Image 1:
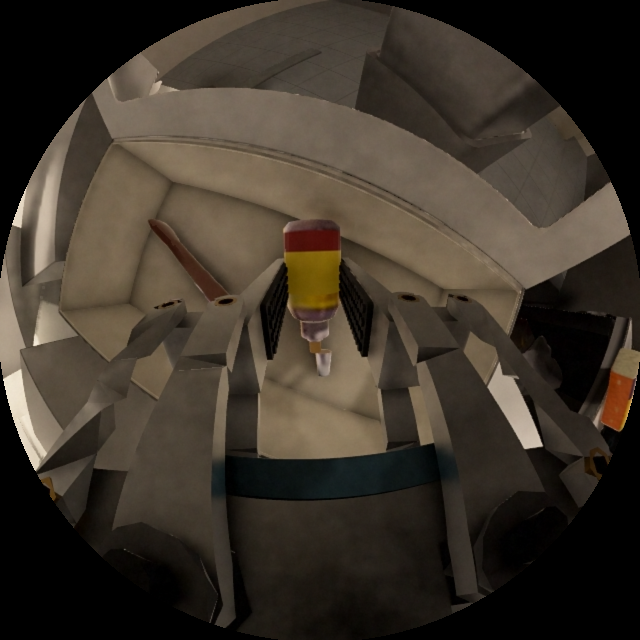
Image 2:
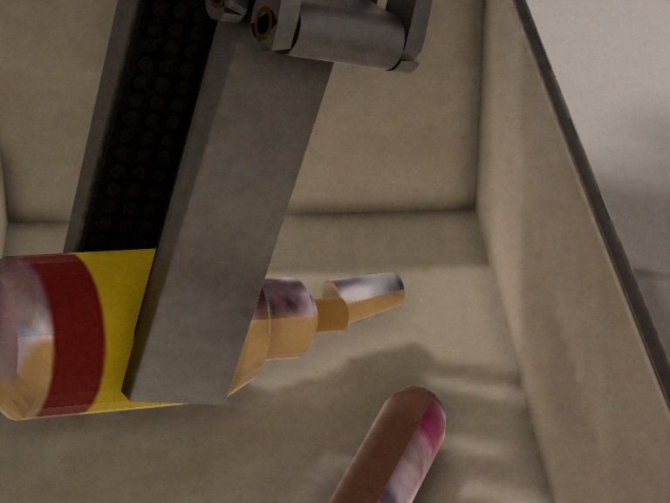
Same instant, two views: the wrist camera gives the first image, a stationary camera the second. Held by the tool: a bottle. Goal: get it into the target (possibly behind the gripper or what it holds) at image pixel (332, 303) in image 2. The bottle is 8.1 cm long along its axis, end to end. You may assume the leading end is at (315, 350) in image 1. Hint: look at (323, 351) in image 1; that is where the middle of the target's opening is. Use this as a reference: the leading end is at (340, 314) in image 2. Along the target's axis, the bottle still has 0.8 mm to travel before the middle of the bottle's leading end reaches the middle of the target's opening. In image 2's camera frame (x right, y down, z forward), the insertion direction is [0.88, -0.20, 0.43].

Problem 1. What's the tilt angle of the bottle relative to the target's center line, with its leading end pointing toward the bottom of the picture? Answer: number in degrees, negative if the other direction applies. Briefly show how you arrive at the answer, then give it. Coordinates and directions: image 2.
Leading end at (340, 314)
50 mm back along its center line: (132, 329)
If it were straight, that would be at (129, 364)
The difference has a component of 33.3 px toward the top of the picture
At about 4.83 px/mm, that's 33.3 / 4.83 = 6.9 mm
Its tail end leans asin(6.9 / 50) = 8° that way, so its leading end points toward the bottom of the picture
=> 8
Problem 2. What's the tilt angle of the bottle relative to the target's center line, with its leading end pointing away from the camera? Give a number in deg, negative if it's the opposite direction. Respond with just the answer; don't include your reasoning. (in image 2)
6
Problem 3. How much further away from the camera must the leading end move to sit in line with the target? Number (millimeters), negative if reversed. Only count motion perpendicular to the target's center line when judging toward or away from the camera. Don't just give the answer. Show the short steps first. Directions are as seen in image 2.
Image 2: leading end at (340, 314), target at (332, 303)
Image 1: leading end at (315, 350), target at (323, 351)
Let g be the gap along the axis, d the offset away from image 2's camera, and s the offset downward in image 2
s ≈ 2.6 mm
In image 2 it looks -1.1 mm out along the axis: 0.91 g + 0.42 d = -1.1
In image 1 it looks -5.1 mm across the axis (right is positive): 0.83 d - 0.56 s = -5.1
Solving: g = 0.8 mm, d = -4.4 mm
=> 4.4
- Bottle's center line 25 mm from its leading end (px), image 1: (314, 314)
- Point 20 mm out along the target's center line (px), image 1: (322, 321)
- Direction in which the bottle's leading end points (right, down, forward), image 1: [0.02, 0.94, 0.33]
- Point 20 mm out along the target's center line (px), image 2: (251, 323)
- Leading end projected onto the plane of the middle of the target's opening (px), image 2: (343, 313)
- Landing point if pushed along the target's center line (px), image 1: (315, 351)
